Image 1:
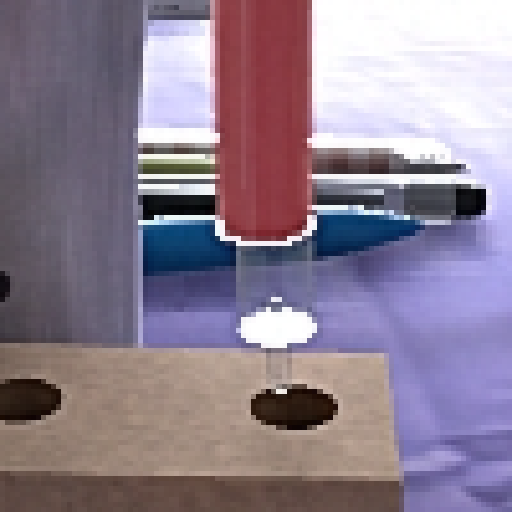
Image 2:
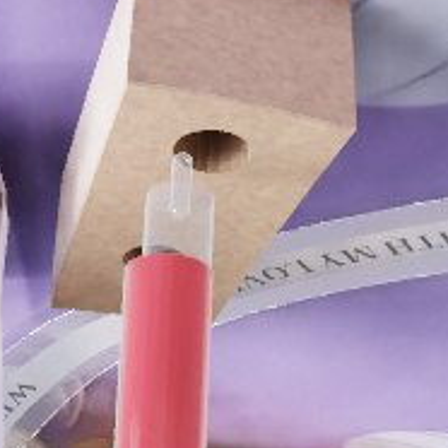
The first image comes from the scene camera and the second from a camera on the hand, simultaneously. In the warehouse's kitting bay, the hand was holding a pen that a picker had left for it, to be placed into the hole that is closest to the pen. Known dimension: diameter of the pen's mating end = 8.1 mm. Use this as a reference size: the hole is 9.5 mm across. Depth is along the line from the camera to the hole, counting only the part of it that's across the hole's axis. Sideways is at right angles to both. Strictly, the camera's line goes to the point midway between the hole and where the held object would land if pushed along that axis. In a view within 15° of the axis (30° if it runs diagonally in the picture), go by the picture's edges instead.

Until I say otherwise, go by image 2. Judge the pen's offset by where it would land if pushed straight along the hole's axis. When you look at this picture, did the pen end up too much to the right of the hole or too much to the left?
left

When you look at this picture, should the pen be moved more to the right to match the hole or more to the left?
right

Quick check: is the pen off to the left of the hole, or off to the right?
It's off to the left.

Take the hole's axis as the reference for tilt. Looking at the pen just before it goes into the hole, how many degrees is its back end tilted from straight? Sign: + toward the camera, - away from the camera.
-4°

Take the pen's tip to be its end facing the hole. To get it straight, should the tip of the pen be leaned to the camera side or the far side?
Lean it 4° to the far side.
